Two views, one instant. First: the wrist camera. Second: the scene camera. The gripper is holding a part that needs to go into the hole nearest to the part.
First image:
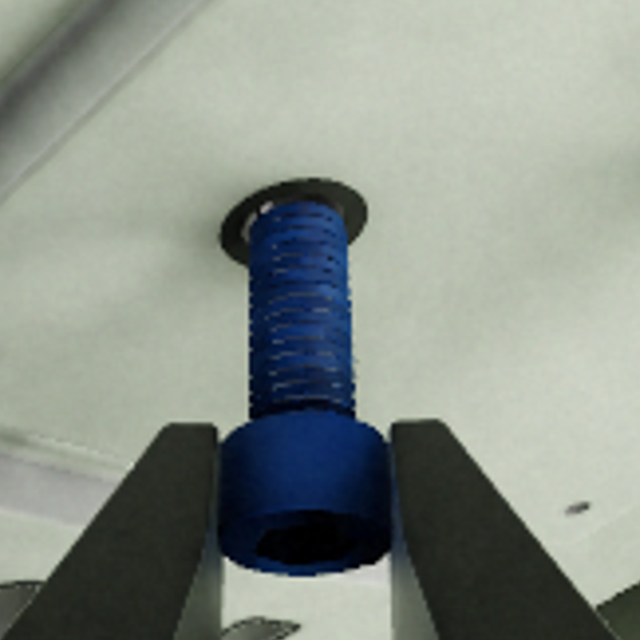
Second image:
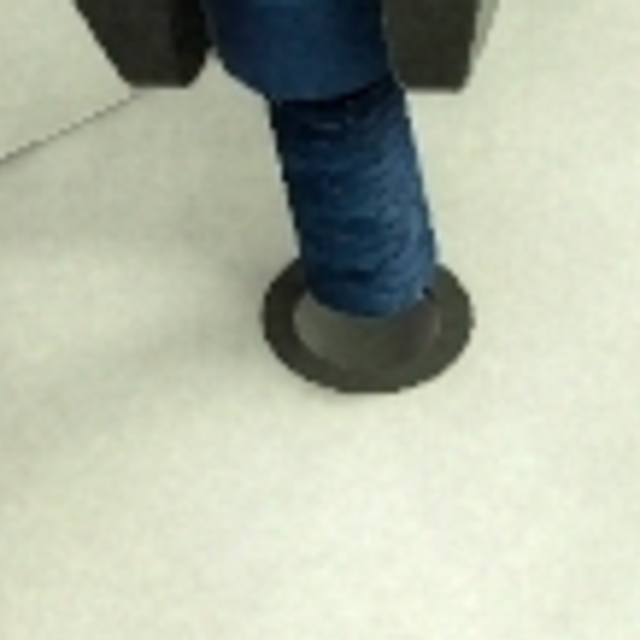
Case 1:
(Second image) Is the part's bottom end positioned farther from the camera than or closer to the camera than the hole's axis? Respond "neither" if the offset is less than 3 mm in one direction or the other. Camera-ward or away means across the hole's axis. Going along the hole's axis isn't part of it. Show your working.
The second image: leading end at [373, 274], hole at [367, 316]
The first image: leading end at [298, 231], hole at [294, 226]
Let g be the gap along the axis, d the offset away from the second image's camera, and s the offset to the right in the second image
s ≈ 0.3 mm
In the second image it looks 2.5 mm out along the axis: 0.69 g + 0.72 d = 2.5
In the first image it looks 0.5 mm out along the axis: 0.81 g - 0.59 d - 0.02 s = 0.5
Solving: g = 1.9 mm, d = 1.7 mm
Answer: neither
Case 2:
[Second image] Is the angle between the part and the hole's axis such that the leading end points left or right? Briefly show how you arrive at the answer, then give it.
Leading end at [373, 274]
20 mm back along its center line: [320, 31]
If it were straight, that would be at [381, 35]
The difference has a component of 61.2 px left
At about 17.17 px/mm, that's 61.2 / 17.17 = 3.6 mm
Its rear end leans asin(3.6 / 20) = 10° that way, so its leading end points right
Answer: right
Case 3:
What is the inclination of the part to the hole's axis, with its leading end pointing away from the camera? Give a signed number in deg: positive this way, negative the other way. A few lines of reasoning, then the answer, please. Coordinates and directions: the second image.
If it were straight, the part would be seen about 44° from end-on
It's seen about 46° from end-on
Its rear end leans 46 - 44 = 2° farther from the camera, so its leading end points closer to the camera
Answer: -2
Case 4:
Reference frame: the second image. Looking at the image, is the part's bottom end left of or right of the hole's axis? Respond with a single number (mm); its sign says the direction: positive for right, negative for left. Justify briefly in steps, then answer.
Leading end at [373, 274], hole at [367, 316]
Gap along the axis ≈ 1.8 mm
Pushed straight in, it lands at [373, 295]
Its miss has a component of 5.1 px right
Scale that way ≈ 16.64 px/mm
Offset = 5.1 / 16.64 = 0.3 mm
Answer: 0.3
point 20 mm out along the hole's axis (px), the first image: [346, 429]
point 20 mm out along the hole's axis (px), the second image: [375, 79]
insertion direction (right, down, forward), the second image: [-0.03, 0.62, 0.78]
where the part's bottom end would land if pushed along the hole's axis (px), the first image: [293, 214]
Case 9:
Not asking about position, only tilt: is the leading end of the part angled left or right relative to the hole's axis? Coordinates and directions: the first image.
right
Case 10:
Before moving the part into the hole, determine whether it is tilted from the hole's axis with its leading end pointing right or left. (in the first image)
right
